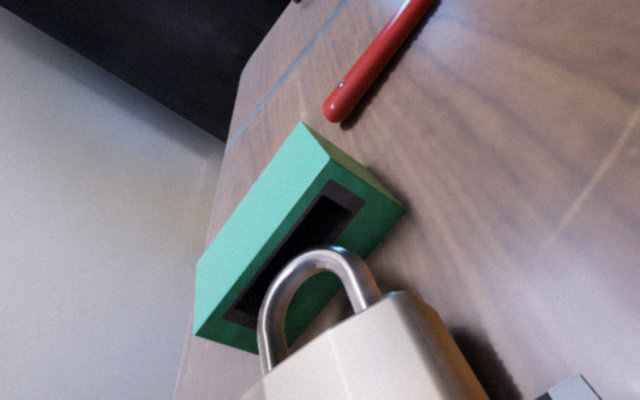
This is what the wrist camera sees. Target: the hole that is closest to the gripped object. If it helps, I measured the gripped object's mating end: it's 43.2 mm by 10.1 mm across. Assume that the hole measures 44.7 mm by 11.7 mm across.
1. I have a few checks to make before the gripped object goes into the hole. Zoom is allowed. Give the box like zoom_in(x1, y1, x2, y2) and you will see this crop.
zoom_in(120, 40, 480, 400)
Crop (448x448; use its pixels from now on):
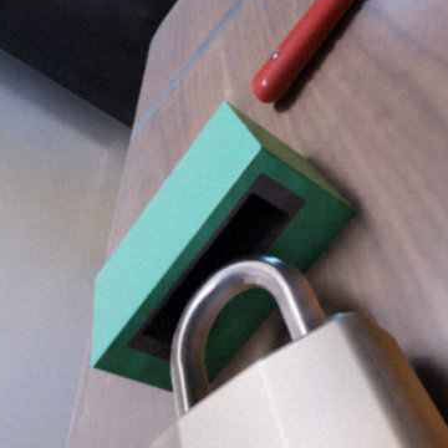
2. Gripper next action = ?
Swing the gripped object's back end 11 degrees to the near side, pivoting on its leading end. Roll it 9 degrees counterclockwise, as seen from its back end. Move the gripped object 1.7 mm left and 2.0 mm to the far side. Then push it straight in.
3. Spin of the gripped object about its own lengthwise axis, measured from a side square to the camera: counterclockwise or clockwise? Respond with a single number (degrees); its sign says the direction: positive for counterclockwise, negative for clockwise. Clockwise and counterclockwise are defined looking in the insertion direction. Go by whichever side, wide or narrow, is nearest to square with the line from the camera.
30
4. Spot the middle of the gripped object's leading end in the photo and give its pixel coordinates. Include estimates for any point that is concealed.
(220, 272)
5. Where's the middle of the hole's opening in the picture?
(214, 275)
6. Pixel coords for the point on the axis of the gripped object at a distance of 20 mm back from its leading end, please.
(242, 345)
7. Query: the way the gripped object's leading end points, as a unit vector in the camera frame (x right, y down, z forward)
[-0.26, -0.61, 0.75]
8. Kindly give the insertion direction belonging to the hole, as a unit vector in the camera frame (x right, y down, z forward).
[-0.26, -0.45, 0.86]
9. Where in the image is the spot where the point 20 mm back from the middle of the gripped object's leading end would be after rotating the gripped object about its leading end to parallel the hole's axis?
(241, 332)
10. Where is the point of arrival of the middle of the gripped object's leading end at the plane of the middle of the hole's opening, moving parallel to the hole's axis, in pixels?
(218, 267)
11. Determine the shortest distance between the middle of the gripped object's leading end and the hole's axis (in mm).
2.6
